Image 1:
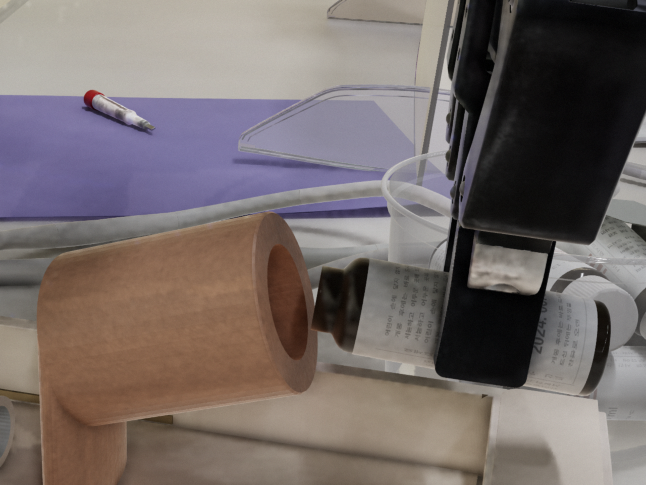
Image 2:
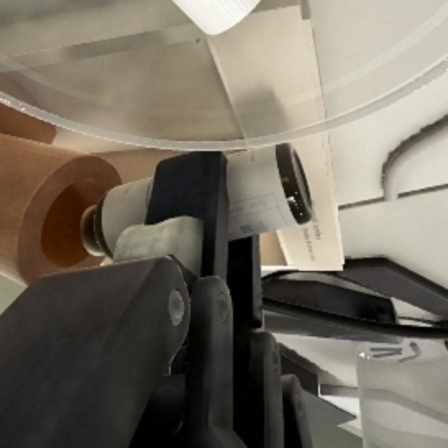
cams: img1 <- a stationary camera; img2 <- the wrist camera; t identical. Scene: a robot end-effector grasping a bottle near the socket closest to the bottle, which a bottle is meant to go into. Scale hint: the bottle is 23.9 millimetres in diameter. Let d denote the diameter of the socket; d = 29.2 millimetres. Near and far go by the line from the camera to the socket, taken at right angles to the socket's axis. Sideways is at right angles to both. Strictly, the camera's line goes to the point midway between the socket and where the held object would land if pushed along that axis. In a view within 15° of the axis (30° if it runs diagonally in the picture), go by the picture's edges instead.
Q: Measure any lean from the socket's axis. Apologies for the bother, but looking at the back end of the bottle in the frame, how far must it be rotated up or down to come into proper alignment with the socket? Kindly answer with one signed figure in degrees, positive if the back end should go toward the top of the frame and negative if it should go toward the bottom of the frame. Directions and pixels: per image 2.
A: -26°

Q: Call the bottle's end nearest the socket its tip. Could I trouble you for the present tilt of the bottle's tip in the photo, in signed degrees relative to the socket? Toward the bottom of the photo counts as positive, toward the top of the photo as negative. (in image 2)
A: +26°

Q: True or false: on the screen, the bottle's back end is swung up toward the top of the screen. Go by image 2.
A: True

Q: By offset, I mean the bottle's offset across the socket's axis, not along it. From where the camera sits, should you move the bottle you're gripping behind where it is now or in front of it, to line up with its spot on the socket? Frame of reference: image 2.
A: In front
